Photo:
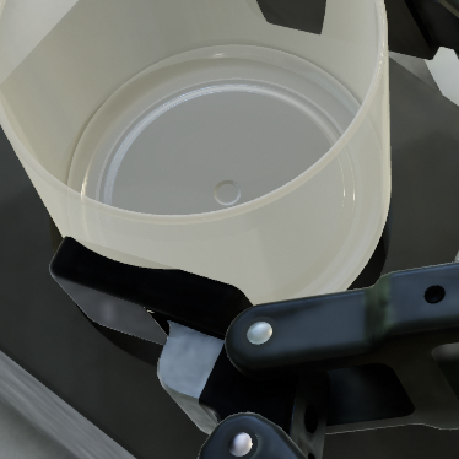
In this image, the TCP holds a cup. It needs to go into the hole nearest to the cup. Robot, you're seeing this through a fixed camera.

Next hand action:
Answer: Swing the cup's rear end 5.2 degrees to the right and 4.2 degrees toward the viewer, pivoting on its lower end. Shift the cup 1.6 mm to the left and 2.9 mm away from the viewer. Then push it straight in.
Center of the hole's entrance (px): (220, 212)
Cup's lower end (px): (228, 196)
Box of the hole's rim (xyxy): [50, 58, 391, 376]
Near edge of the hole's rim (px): (231, 377)
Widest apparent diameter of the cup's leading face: 315 px
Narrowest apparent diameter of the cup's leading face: 281 px
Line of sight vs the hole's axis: 21.1 degrees
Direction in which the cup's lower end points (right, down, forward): [0.09, 0.46, 0.88]
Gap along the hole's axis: 15.6 mm
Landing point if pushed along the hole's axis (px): (230, 226)
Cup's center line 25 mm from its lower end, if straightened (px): (225, 143)
